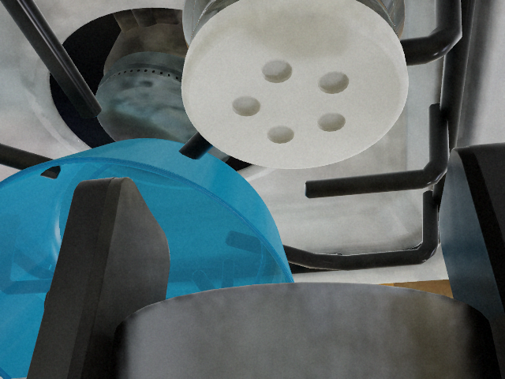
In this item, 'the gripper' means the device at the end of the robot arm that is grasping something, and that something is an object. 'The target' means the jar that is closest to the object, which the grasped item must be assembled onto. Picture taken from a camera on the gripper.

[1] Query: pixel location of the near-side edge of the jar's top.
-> (291, 9)

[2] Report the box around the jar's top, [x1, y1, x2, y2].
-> [181, 10, 409, 172]

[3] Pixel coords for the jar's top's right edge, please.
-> (408, 101)

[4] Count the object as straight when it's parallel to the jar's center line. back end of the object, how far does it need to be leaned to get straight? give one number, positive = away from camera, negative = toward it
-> -6.6°

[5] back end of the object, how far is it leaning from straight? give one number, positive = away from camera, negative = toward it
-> +6.6°

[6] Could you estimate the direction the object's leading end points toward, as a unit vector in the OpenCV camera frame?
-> [0.00, -0.88, 0.47]

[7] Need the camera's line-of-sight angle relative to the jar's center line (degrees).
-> 46.4°

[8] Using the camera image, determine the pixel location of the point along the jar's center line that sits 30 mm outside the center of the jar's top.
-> (296, 259)

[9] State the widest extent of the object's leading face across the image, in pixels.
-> 373 px

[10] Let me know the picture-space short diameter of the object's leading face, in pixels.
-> 90 px

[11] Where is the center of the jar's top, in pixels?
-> (293, 105)

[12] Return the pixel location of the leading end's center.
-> (297, 337)

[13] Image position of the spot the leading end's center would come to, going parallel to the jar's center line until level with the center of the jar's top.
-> (292, 86)

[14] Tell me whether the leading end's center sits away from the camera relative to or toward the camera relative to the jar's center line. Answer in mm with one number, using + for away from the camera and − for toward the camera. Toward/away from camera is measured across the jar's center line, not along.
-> -4.5

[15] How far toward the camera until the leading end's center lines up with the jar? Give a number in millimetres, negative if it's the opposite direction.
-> -4.5

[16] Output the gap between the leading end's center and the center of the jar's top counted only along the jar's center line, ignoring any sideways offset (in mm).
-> 42.9 mm

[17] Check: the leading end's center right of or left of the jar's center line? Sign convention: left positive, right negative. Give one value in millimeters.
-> 0.1
